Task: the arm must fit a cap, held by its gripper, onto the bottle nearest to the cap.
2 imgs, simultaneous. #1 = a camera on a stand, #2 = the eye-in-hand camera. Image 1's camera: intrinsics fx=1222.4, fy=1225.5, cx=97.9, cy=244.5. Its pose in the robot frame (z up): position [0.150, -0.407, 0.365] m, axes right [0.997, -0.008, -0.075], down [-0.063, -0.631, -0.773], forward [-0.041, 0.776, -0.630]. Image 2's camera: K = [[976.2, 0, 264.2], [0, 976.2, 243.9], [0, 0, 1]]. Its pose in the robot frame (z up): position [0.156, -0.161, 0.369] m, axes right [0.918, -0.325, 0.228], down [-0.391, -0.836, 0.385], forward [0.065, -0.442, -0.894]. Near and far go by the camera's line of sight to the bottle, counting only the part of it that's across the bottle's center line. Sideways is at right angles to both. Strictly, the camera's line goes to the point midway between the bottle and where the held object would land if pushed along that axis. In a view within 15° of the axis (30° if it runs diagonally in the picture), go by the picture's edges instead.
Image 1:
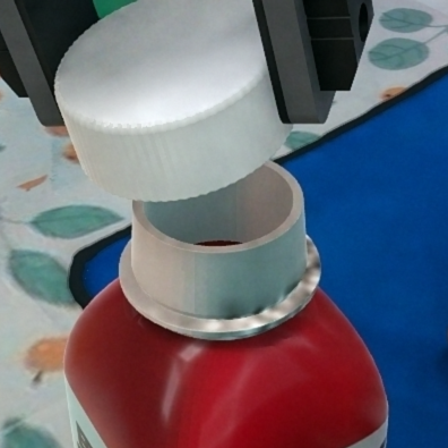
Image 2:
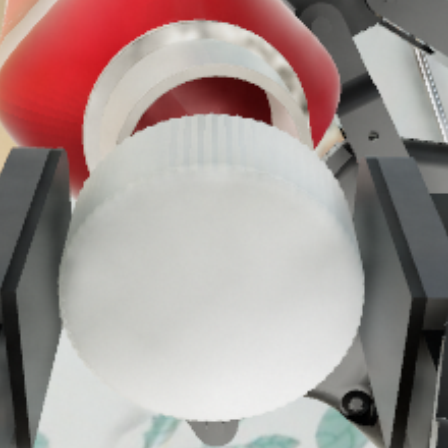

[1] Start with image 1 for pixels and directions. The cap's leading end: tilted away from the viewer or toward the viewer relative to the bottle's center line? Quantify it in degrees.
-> away, 4°
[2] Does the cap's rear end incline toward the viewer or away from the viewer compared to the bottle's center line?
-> toward
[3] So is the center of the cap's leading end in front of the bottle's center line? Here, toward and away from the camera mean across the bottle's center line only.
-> yes
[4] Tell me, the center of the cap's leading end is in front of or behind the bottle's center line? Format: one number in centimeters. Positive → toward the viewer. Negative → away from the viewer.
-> 0.38
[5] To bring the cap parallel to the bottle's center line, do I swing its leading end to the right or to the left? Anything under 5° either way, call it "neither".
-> left
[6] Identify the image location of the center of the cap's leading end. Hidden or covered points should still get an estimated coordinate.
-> (186, 125)
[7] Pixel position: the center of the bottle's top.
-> (217, 198)
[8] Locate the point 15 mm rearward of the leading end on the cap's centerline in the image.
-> (165, 59)
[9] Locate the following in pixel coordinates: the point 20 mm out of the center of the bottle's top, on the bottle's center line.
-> (215, 110)
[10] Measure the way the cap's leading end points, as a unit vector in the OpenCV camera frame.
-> [0.29, 0.70, 0.65]
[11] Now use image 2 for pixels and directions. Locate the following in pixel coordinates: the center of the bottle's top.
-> (215, 165)
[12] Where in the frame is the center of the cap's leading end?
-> (212, 243)
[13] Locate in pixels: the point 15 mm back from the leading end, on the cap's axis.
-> (212, 300)
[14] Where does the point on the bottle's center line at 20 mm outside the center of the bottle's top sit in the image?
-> (241, 209)
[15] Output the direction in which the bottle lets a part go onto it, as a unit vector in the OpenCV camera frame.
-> [-0.23, -0.38, 0.89]
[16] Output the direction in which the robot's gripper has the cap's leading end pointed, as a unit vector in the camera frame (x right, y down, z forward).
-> [-0.04, -0.51, 0.86]
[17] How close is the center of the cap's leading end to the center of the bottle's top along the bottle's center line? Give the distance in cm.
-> 1.95 cm
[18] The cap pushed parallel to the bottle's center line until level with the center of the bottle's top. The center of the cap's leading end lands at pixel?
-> (191, 197)
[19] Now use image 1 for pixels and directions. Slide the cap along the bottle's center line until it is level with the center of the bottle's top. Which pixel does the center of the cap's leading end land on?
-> (189, 210)
